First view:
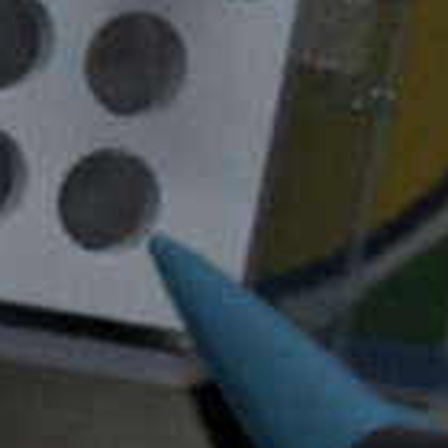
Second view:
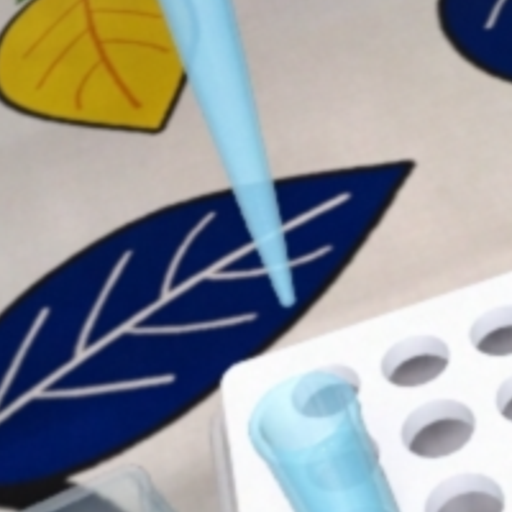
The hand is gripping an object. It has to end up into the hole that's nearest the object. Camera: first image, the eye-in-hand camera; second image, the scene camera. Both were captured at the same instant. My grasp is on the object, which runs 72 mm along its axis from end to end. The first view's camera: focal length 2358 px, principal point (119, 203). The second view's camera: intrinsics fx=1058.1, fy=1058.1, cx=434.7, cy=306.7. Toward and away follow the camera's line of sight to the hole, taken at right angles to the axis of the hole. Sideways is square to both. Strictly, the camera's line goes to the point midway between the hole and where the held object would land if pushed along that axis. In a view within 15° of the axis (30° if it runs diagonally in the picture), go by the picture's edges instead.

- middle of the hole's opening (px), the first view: (109, 204)
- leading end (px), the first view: (157, 242)
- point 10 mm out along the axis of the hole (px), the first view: (149, 216)
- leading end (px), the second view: (288, 301)
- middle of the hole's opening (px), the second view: (325, 388)
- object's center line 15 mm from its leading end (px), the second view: (250, 177)
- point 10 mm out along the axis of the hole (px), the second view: (298, 328)
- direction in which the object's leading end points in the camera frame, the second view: [0.17, 0.80, 0.58]
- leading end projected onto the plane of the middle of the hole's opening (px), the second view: (321, 379)
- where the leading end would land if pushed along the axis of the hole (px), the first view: (106, 225)
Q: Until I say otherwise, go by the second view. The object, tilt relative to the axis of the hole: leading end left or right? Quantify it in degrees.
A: 5.4° left
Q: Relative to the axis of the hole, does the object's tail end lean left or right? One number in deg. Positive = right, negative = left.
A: 5.4
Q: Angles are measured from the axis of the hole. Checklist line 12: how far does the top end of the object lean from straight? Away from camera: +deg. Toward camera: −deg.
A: 7.5°
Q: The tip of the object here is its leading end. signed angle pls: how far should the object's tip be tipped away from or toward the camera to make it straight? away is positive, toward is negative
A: +7.5°
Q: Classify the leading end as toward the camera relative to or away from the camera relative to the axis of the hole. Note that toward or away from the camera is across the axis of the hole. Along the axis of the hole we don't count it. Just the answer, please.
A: away
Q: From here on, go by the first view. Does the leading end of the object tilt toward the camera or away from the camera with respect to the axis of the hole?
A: away
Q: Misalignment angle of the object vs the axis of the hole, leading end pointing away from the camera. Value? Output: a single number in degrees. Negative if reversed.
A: 3.4
